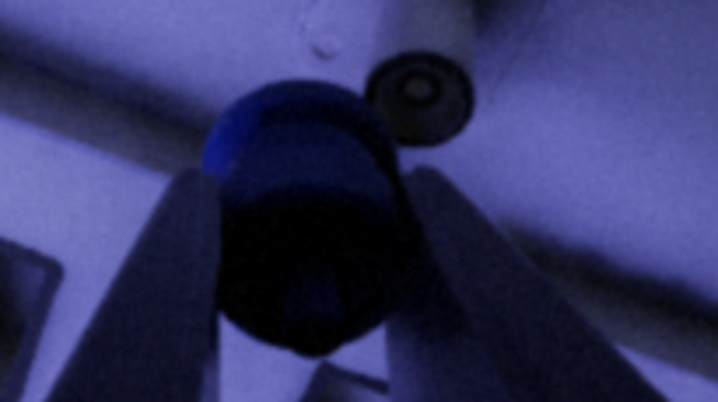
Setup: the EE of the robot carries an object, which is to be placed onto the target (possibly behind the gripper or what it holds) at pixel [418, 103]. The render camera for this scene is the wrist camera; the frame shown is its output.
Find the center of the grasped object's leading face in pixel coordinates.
[299, 163]
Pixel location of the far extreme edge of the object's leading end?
[292, 244]
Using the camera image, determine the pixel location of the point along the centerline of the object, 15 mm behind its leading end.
[313, 277]
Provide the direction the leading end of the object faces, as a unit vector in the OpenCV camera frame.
[-0.03, -0.54, 0.84]
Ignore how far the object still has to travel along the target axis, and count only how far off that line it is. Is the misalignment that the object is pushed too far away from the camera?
Yes
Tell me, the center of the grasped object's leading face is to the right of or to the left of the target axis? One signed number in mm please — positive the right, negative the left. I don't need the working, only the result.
-8.2
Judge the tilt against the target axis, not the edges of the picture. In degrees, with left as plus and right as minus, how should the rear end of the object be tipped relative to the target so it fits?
+9°
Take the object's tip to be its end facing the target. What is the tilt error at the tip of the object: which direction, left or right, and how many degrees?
Left, 9°
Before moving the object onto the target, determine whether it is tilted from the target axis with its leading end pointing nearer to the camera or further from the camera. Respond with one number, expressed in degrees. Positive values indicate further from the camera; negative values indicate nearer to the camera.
+4
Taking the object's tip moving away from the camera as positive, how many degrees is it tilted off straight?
4°
